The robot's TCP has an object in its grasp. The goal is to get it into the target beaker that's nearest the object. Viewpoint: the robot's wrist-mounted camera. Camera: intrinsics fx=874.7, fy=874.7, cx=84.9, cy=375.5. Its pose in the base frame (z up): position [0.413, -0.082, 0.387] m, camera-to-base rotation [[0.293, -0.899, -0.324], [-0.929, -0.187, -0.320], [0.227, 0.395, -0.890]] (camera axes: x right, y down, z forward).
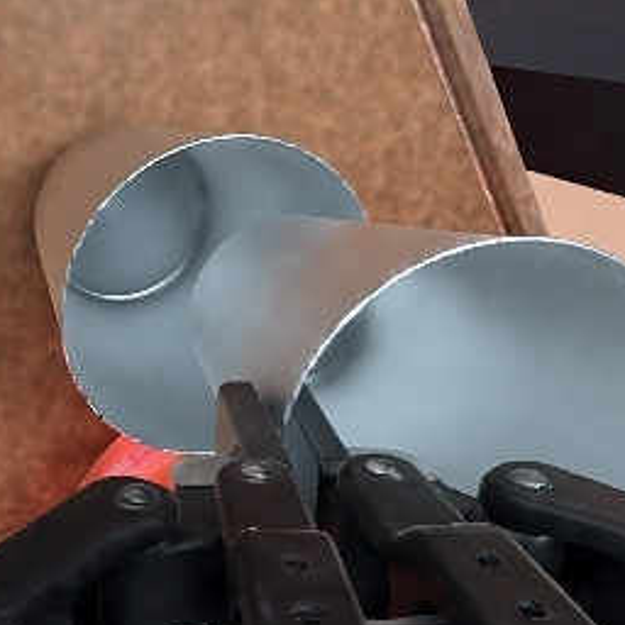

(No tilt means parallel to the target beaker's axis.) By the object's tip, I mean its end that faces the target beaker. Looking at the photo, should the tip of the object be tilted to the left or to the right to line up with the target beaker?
To the left.
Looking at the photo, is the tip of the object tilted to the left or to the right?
To the right.
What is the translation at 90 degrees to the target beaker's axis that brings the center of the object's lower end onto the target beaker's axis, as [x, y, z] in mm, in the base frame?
[-9.0, 4.9, 0.0]
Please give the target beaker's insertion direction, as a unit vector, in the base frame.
[0.00, 0.00, -1.00]
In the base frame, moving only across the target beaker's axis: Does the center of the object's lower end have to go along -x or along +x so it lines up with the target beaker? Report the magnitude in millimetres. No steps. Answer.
-x, 9.0 mm
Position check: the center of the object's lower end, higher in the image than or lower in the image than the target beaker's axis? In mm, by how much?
higher, 7.1 mm
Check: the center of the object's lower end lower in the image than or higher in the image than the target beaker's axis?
higher
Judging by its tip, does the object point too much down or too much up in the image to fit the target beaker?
down
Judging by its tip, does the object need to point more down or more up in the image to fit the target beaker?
up
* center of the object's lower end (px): [279, 309]
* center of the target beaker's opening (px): [224, 306]
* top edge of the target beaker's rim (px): [235, 137]
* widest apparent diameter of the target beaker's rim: 334 px
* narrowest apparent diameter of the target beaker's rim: 287 px
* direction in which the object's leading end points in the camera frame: [-0.11, -0.30, 0.95]
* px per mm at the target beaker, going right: 2.8
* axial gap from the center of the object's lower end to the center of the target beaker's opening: 25.6 mm
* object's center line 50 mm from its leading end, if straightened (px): [362, 373]
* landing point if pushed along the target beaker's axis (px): [246, 284]
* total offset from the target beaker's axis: 10.3 mm
